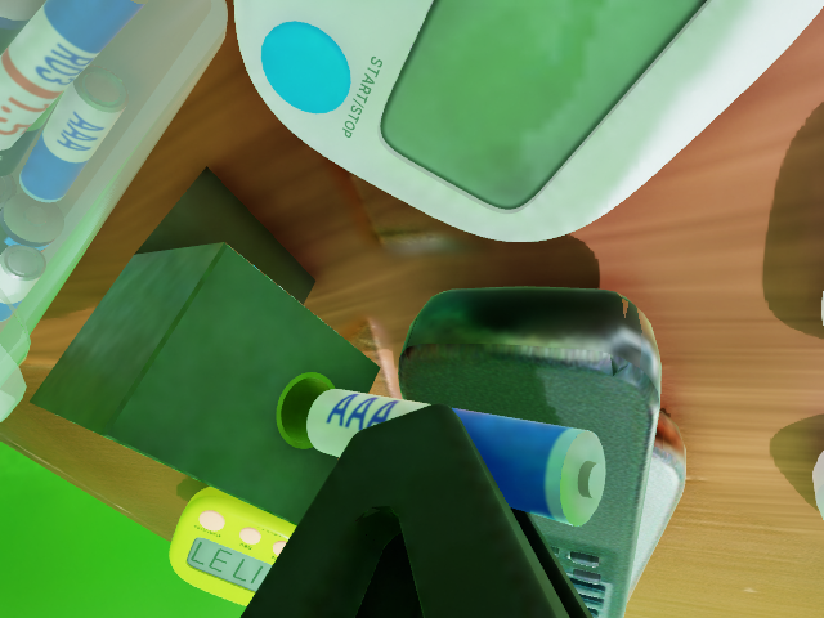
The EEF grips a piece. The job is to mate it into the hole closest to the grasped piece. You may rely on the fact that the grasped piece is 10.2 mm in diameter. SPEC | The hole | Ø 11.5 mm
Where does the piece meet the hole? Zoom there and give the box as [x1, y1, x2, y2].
[220, 250, 560, 590]
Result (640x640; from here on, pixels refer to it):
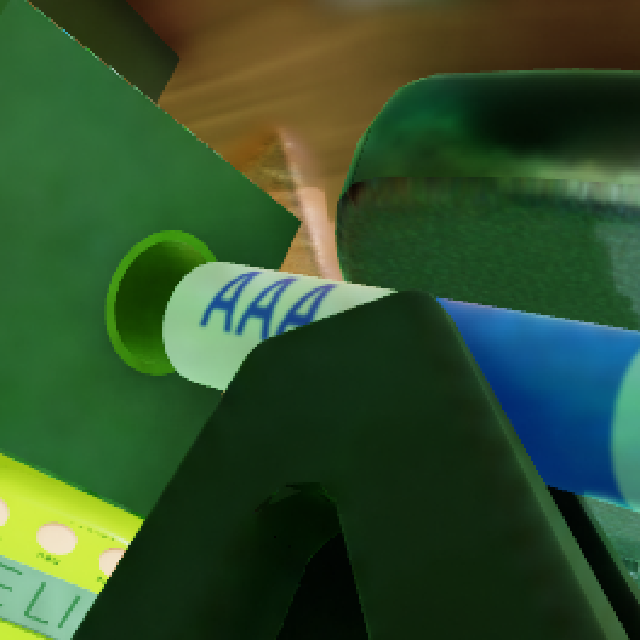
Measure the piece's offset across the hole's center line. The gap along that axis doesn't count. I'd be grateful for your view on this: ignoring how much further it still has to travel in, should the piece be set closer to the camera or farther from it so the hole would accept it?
farther
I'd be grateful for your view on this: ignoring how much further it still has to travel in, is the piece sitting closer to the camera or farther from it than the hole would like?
closer
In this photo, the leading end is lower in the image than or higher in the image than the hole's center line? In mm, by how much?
0.8 mm lower
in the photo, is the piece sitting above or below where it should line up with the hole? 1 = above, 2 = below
2
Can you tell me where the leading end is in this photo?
(208, 321)
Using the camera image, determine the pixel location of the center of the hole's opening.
(167, 302)
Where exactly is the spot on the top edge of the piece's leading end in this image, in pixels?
(223, 262)
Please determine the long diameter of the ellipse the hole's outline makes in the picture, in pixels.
126
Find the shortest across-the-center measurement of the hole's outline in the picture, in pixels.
99
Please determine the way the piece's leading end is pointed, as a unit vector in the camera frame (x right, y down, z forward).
[-0.73, -0.01, 0.69]
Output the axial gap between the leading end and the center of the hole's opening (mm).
9.7
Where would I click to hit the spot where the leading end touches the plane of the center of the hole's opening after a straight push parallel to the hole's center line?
(142, 305)
